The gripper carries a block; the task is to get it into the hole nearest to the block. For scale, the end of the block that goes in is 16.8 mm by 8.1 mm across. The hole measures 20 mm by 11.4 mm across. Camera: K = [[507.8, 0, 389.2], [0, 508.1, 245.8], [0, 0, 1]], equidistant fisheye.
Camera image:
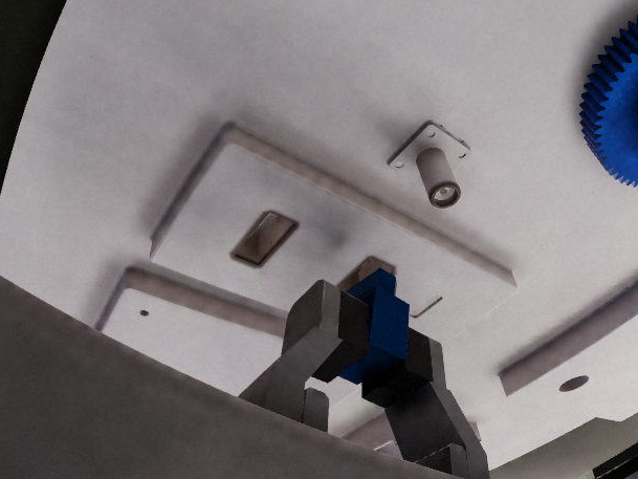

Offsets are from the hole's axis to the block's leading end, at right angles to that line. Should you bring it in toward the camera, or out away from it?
Out away from it
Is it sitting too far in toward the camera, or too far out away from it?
Too far in toward the camera
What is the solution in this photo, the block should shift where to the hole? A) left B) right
A
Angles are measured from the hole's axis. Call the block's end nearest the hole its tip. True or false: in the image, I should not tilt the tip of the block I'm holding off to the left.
False
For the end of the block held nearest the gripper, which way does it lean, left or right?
left
